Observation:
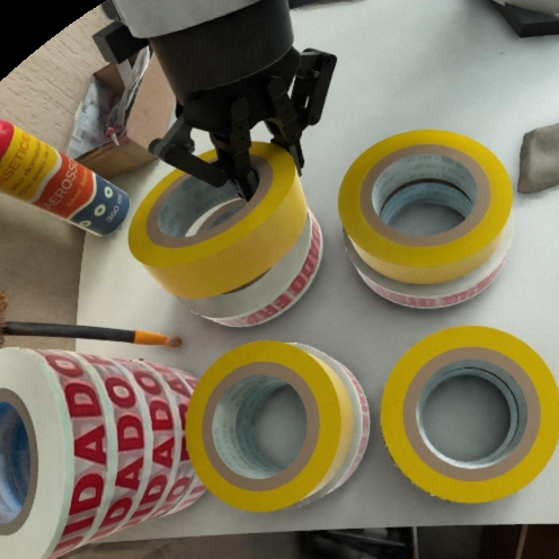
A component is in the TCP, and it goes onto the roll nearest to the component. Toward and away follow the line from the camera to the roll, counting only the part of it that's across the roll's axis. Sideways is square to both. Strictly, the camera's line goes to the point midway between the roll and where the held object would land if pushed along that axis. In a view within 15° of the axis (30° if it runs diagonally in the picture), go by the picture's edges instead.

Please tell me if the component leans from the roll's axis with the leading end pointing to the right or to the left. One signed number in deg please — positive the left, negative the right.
14
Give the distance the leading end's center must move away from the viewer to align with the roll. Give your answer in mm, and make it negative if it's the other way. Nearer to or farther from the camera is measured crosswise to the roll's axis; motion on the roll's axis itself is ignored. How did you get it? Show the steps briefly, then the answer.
Leading end at (226, 231), roll at (234, 244)
Gap along the axis ≈ 50.3 mm
Pushed straight on, it lands at (251, 252)
Its miss has a component of 17.8 px toward the viewer
Scale that way ≈ 0.87 px/mm
Offset = 17.8 / 0.87 = 20.5 mm
=> 20.5
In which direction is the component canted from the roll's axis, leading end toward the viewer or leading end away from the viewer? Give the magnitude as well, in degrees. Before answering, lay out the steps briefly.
Leading end at (226, 231)
30 mm back along its center line: (212, 207)
If it were straight, that would be at (209, 217)
The difference has a component of 5.3 px away from the viewer
At about 0.96 px/mm, that's 5.3 / 0.96 = 5.5 mm
Its back end leans asin(5.5 / 30) = 11° that way, so its leading end points toward the viewer
=> 11° toward
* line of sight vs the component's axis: 50°
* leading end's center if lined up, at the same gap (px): (208, 223)
